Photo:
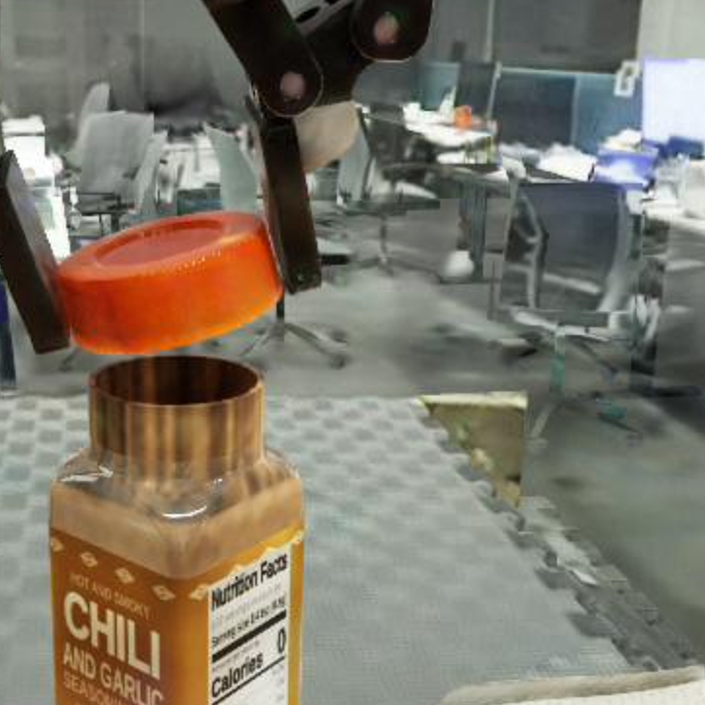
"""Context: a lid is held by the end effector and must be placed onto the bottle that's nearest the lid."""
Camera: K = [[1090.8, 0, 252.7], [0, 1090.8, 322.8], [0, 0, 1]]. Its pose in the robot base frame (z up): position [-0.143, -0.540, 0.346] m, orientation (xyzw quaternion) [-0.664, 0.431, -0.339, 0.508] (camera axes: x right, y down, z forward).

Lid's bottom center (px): x=178, y=311
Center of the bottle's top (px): x=177, y=378
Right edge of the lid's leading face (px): x=282, y=287
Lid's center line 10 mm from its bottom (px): x=166, y=266
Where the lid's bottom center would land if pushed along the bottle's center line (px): x=178, y=377
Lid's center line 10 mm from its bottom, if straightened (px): x=177, y=264
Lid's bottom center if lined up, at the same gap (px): x=177, y=312
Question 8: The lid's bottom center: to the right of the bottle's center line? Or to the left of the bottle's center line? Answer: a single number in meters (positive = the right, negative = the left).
0.0002
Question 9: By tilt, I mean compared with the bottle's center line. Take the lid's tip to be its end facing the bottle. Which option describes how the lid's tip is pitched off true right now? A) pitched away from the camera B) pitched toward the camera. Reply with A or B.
A
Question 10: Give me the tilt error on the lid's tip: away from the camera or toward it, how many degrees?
Away from the camera, 3.5°
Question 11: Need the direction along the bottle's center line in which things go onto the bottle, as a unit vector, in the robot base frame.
[0.00, 0.00, -1.00]
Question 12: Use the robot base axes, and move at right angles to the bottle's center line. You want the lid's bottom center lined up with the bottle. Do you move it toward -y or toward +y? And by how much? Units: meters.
0.0001 m -y
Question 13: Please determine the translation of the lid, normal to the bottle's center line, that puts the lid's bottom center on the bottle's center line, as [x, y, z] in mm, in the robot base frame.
[-0.5, -0.1, 0.0]
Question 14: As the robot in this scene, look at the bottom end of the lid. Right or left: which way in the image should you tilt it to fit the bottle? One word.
left
